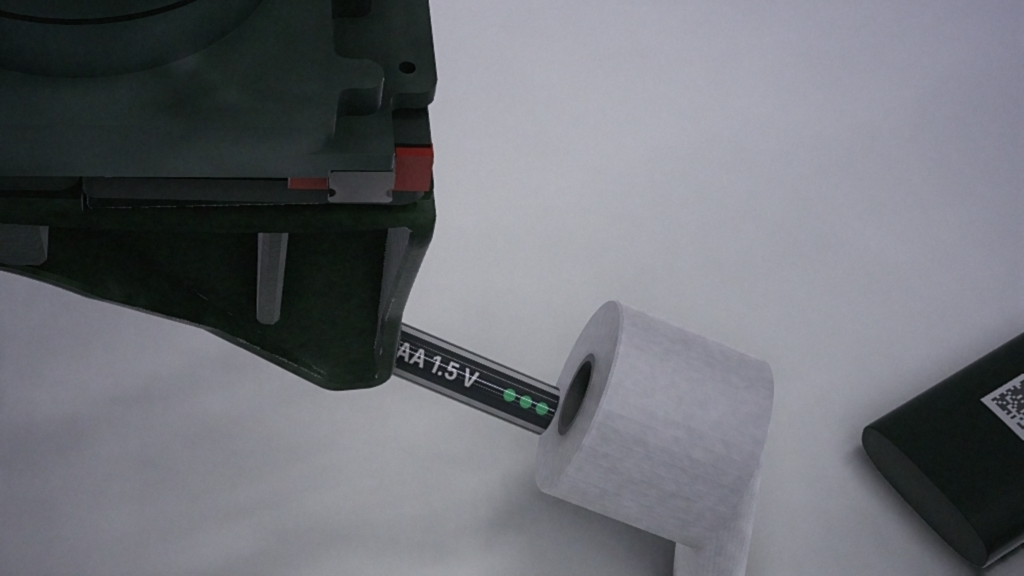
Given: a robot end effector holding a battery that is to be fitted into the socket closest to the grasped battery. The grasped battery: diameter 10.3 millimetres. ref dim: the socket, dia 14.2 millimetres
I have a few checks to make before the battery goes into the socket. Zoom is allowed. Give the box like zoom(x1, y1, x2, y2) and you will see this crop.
zoom(380, 260, 650, 530)
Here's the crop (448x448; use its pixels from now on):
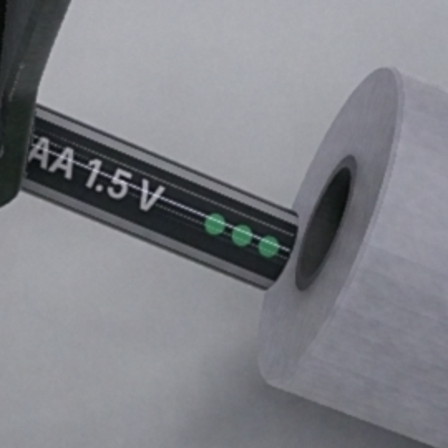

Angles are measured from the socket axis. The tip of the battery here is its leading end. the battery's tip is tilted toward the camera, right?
no

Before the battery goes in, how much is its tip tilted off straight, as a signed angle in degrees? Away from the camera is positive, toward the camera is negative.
+3°

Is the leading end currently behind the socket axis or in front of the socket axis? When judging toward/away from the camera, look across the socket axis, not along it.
behind

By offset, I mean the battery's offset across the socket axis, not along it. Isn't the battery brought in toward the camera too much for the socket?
No
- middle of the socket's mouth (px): (325, 222)
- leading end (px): (282, 252)
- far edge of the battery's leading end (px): (272, 248)
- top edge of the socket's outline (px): (347, 166)
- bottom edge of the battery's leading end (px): (266, 293)
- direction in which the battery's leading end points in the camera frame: [0.90, 0.39, 0.22]
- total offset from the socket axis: 5.7 mm
